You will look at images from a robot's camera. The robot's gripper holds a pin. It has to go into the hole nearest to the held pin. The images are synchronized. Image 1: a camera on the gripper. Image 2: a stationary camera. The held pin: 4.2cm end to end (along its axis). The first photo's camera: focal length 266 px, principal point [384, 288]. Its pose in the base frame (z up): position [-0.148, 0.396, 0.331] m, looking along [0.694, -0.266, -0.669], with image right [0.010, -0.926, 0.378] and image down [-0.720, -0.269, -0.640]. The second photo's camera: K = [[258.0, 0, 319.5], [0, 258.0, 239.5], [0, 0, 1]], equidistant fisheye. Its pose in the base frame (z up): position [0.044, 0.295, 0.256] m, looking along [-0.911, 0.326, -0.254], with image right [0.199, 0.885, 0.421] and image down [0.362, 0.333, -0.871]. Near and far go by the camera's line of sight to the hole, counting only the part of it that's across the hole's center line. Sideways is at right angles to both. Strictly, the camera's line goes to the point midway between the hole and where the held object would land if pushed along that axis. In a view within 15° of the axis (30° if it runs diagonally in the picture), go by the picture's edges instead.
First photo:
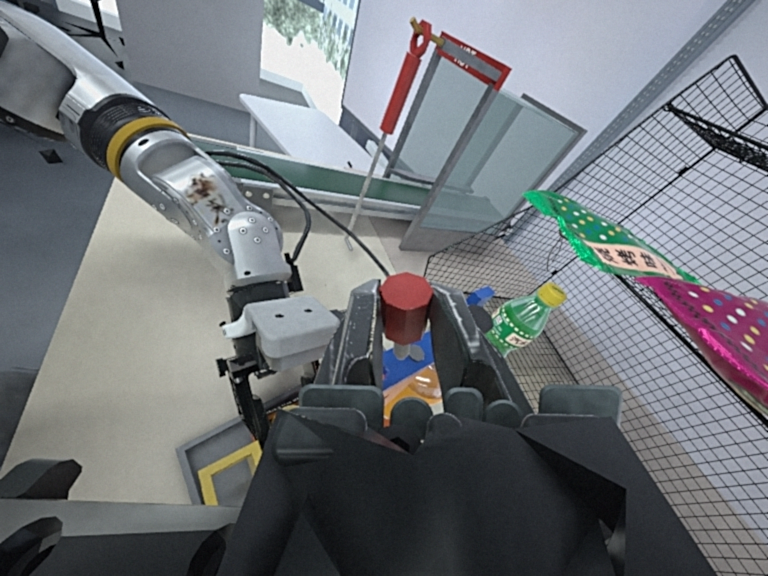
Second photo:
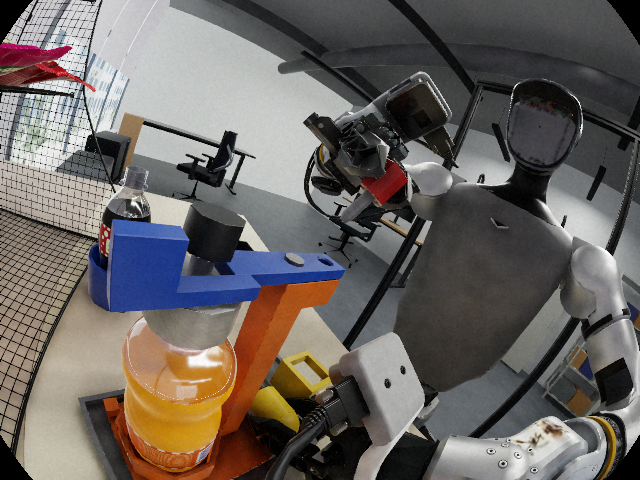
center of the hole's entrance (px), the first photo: [380, 371]
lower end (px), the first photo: [400, 356]
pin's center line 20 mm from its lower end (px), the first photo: [403, 328]
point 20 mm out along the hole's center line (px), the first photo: [396, 353]
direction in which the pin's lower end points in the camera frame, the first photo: [0.00, 0.71, 0.70]
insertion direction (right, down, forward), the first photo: [-0.38, 0.64, 0.67]
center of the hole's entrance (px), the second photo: [325, 261]
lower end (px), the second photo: [342, 220]
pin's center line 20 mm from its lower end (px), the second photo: [368, 196]
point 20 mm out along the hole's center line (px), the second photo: [340, 230]
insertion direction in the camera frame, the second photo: [-0.42, 0.87, 0.25]
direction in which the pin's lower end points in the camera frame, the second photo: [-0.73, 0.67, 0.14]
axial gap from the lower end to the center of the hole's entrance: 24.4 mm
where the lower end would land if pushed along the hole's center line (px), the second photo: [323, 258]
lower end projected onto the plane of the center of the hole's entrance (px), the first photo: [380, 378]

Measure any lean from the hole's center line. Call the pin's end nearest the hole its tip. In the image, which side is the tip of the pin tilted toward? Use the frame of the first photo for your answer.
Right

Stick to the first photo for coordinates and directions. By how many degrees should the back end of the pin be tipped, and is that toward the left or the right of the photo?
19°, toward the right.

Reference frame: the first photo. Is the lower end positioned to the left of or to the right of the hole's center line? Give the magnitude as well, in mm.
2.3 mm right

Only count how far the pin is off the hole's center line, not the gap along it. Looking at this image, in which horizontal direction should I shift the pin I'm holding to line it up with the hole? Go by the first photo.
To the left.

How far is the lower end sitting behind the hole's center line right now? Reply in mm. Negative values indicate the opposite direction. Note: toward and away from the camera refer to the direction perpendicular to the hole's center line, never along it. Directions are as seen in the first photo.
-2.8

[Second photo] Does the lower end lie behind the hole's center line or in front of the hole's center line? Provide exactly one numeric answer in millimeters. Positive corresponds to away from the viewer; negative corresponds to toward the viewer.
3.3

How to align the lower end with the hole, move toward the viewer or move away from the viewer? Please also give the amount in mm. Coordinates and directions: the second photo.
3.3 mm toward
